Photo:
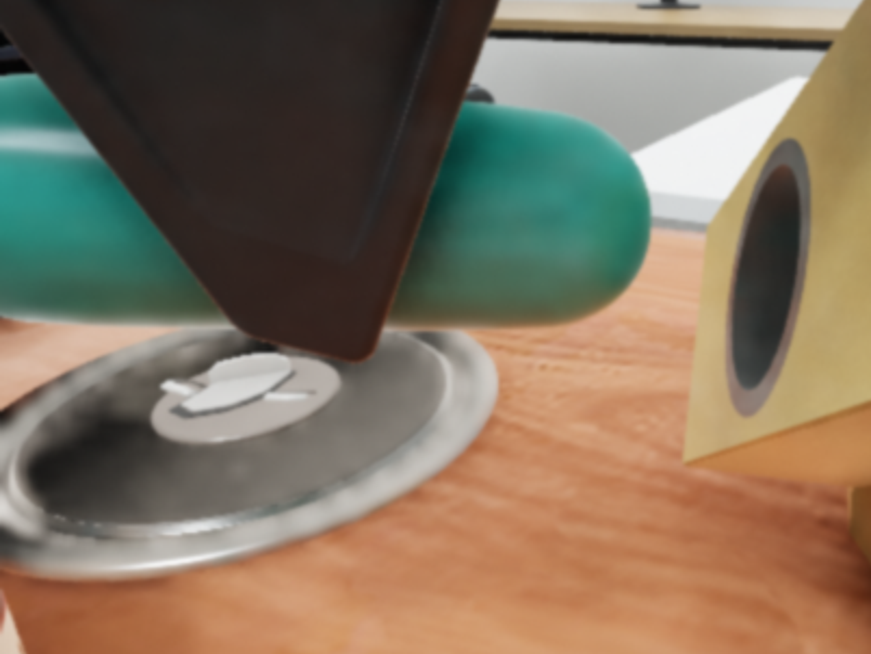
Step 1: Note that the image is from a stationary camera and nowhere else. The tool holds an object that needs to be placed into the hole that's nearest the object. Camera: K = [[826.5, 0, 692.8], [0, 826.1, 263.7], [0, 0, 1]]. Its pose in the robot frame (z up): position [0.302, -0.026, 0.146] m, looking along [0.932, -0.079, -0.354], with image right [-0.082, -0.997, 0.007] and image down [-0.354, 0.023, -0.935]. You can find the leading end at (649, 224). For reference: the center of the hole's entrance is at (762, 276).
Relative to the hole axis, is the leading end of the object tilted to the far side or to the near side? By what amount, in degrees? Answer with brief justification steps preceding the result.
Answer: If it were straight, the object would be seen about 84° from end-on
It's seen about 79° from end-on
Its back end leans 84 - 79 = 5° to the near side, so its leading end points to the far side
Answer: 5° to the far side

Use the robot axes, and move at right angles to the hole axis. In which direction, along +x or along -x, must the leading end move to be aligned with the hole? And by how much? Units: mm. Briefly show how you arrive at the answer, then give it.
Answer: Move toward the bottom of the picture ≈ 4.0 mm, along [-0.32, 0.19, -0.93]
Move to the far side ≈ 3.4 mm, along [0.95, 0.09, -0.31]
x: 4.0 × -0.32 + 3.4 × 0.95 = 2.0 mm
Answer: 2.0 mm +x

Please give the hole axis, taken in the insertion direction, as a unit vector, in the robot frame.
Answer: [0.02, -0.98, -0.21]

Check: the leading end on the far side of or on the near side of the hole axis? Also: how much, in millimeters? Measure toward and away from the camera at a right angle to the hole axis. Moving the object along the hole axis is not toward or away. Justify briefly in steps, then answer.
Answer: Leading end at (649, 224), hole at (762, 276)
Gap along the axis ≈ 15.5 mm
Pushed straight in, it lands at (774, 246)
Its miss has a component of 7.2 px to the near side
Scale that way ≈ 2.11 px/mm
Offset = 7.2 / 2.11 = 3.4 mm
Answer: 3.4 mm to the near side

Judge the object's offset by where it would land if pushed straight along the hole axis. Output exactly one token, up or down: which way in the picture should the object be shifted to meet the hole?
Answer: down

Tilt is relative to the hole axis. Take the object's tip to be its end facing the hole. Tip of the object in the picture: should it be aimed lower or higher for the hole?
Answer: lower

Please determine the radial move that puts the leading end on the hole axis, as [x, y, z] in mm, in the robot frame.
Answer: [2.0, 1.0, -4.7]
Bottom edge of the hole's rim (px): (742, 388)
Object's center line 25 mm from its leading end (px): (426, 215)
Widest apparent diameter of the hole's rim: 229 px
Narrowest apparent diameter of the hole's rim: 59 px
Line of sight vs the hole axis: 75°
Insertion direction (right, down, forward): [0.97, 0.16, 0.17]
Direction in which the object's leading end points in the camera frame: [0.97, 0.03, 0.24]
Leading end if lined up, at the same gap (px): (640, 256)
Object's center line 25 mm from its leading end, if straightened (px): (431, 186)
